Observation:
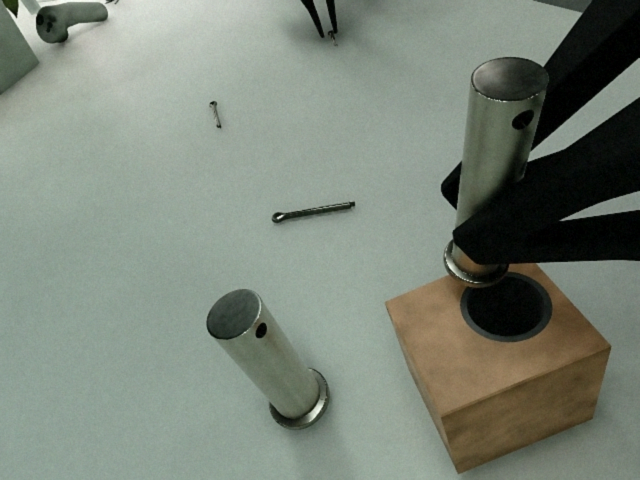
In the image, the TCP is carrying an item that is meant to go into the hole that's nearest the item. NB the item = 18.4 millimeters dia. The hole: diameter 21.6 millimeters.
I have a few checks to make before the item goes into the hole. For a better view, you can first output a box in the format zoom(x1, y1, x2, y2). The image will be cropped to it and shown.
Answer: zoom(250, 50, 640, 440)
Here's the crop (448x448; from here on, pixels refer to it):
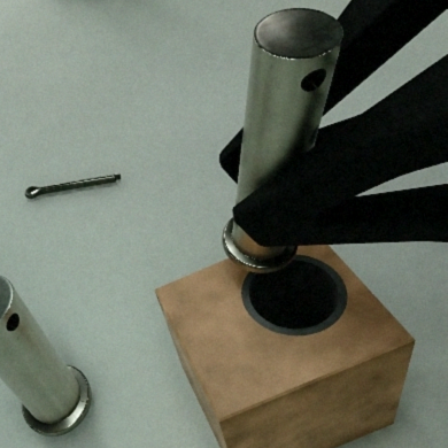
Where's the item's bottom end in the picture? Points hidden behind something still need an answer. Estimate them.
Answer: (258, 242)
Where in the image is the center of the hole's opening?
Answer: (292, 292)
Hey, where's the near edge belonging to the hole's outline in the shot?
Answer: (296, 328)
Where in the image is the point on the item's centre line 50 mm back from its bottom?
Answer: (286, 93)
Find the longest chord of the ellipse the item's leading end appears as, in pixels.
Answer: 75 px
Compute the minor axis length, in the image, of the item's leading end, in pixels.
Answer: 60 px
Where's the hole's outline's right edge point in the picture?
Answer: (338, 291)
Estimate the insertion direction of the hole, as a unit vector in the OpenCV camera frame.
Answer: [0.31, 0.67, 0.67]
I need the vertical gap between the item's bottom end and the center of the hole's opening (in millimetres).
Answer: 12.6 mm
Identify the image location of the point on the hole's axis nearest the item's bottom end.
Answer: (291, 262)
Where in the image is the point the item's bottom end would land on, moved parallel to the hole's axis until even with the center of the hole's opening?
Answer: (262, 272)
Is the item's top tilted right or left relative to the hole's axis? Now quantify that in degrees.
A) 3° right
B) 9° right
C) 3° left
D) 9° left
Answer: B
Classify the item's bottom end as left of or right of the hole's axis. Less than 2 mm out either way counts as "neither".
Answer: left
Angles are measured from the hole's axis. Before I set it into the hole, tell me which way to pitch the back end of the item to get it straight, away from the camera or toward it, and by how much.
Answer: Away from the camera by 7°
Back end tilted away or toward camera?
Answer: toward
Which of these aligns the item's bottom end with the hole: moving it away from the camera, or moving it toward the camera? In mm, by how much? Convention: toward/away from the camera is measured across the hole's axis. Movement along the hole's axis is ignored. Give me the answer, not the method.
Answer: toward, 6.9 mm
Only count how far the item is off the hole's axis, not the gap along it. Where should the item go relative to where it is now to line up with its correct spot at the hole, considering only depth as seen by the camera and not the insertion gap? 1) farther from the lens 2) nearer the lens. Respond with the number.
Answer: 2
